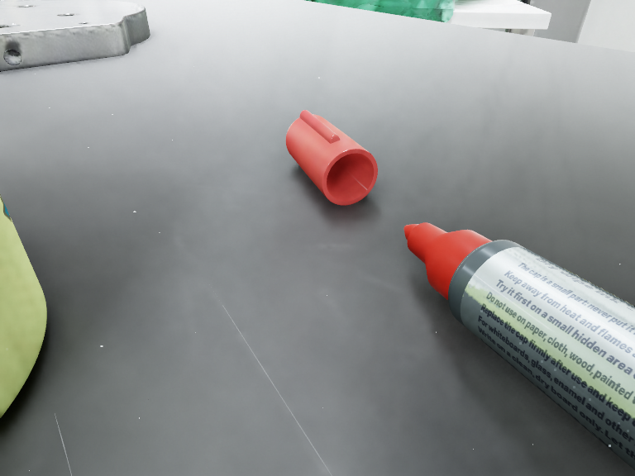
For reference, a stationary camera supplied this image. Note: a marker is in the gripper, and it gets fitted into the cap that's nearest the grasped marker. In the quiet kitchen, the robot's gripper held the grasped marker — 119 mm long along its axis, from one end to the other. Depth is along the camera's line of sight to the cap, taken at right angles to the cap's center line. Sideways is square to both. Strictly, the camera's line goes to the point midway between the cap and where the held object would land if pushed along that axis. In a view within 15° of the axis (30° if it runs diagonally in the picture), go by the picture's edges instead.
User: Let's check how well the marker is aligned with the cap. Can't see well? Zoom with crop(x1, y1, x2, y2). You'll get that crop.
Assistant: crop(250, 90, 500, 340)
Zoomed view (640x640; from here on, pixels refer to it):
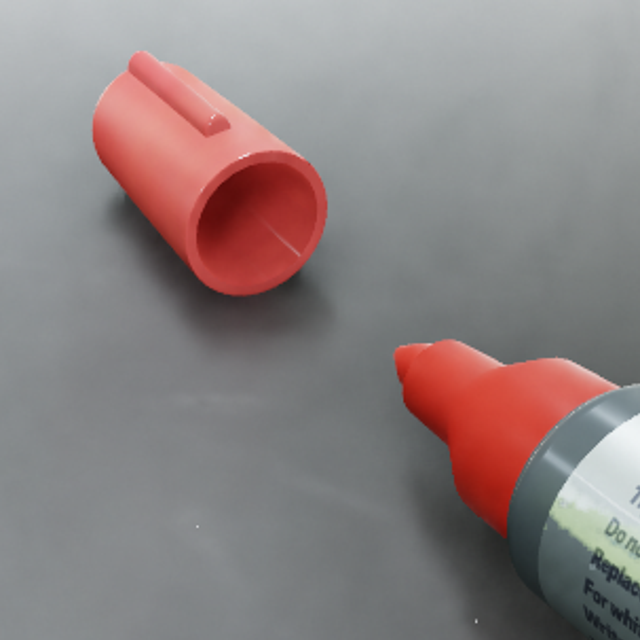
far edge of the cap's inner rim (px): (295, 261)
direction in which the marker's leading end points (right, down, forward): [-0.39, -0.40, 0.83]
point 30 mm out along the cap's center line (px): (400, 361)
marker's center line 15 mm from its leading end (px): (501, 422)
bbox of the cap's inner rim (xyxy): [196, 162, 317, 285]
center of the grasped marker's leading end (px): (399, 352)
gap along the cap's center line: 29.4 mm

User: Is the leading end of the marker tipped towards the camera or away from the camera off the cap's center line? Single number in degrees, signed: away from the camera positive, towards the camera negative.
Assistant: 5
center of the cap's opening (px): (258, 226)
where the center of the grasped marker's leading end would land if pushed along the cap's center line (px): (260, 221)

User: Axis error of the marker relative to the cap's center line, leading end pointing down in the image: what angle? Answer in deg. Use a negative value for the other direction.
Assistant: 6

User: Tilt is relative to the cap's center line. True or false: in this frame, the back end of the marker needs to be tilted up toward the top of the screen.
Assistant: False
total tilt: 8 deg
